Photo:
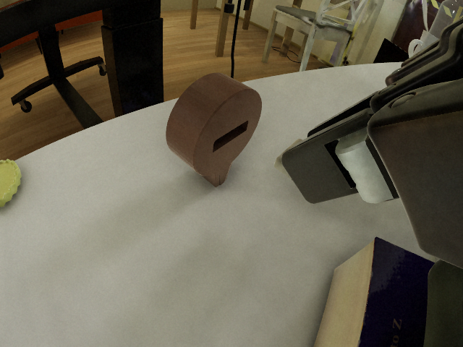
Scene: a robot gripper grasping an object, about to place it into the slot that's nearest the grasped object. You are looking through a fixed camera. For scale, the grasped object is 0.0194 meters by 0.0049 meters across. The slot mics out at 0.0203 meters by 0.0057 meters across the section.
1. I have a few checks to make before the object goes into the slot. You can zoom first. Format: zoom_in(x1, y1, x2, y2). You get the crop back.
zoom_in(180, 80, 320, 220)
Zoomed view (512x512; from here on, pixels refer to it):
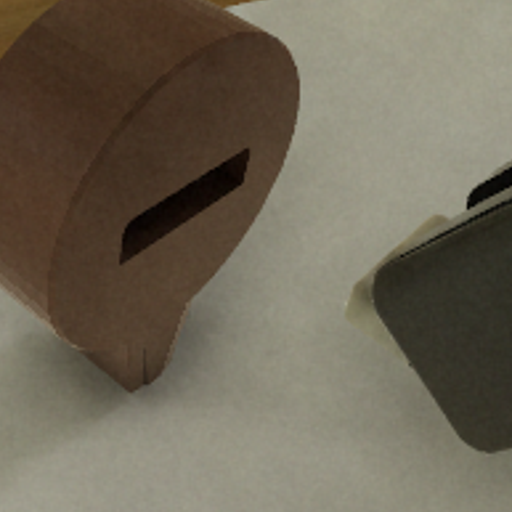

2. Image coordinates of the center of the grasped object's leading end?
[390, 257]

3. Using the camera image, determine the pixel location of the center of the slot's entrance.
[188, 202]

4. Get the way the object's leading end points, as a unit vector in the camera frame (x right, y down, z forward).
[-0.74, -0.57, 0.36]

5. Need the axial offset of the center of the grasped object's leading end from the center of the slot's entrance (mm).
18.1 mm

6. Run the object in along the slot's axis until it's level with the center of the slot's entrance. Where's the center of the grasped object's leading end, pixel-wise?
[264, 174]

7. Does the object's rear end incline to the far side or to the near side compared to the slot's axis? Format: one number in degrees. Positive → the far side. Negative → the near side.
-1

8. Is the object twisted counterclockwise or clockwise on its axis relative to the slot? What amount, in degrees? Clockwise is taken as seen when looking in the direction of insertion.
counterclockwise, 1°

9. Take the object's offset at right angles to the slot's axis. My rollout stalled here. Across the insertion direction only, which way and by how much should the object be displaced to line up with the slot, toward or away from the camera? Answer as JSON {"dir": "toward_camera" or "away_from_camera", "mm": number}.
{"dir": "toward_camera", "mm": 13.2}

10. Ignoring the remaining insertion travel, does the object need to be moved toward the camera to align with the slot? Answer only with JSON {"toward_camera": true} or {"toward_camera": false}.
{"toward_camera": true}
